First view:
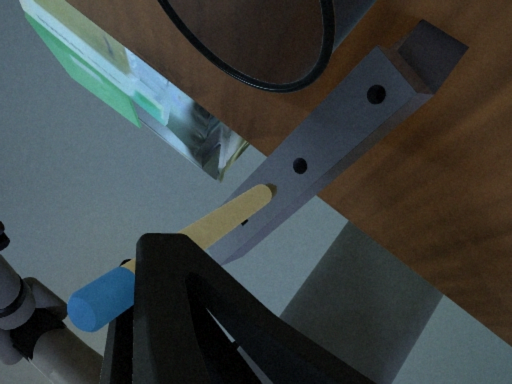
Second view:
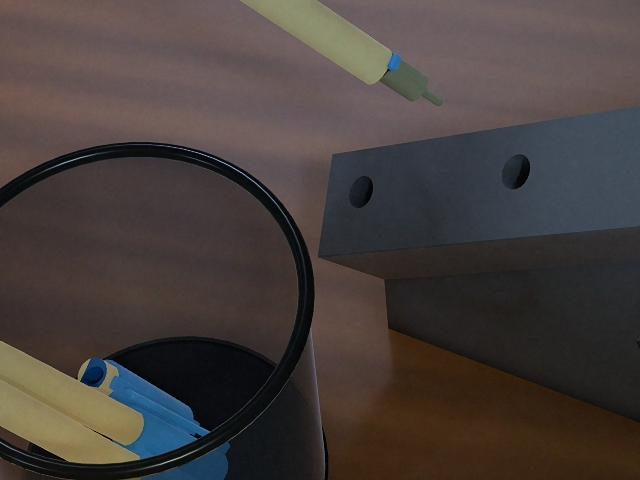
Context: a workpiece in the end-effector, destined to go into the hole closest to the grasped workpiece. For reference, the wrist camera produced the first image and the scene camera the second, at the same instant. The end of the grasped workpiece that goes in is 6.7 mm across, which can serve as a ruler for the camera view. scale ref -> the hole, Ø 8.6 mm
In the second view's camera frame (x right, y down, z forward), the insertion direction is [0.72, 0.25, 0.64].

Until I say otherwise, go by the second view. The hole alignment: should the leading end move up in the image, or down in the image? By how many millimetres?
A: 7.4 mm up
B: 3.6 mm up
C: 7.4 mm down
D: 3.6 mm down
C
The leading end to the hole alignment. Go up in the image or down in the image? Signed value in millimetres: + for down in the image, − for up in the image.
7.4
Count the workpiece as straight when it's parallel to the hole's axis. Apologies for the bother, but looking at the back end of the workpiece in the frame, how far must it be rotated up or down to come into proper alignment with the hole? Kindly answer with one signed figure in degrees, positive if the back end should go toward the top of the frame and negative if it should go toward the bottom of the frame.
-8°
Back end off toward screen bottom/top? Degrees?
Toward screen top, 8°
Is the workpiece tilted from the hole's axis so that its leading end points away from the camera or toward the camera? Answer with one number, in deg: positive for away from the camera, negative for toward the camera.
-13
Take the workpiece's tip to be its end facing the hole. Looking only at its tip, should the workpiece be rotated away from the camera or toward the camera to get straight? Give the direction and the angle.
Away from the camera, 13°
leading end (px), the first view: x=275, y=186
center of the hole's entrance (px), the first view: x=299, y=165
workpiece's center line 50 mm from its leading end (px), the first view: x=225, y=220
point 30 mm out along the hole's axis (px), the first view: x=265, y=172
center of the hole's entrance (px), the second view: x=515, y=171
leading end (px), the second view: x=441, y=103
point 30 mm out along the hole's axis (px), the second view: x=428, y=134
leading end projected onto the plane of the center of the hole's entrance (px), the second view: x=522, y=140
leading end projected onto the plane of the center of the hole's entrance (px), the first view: x=307, y=178
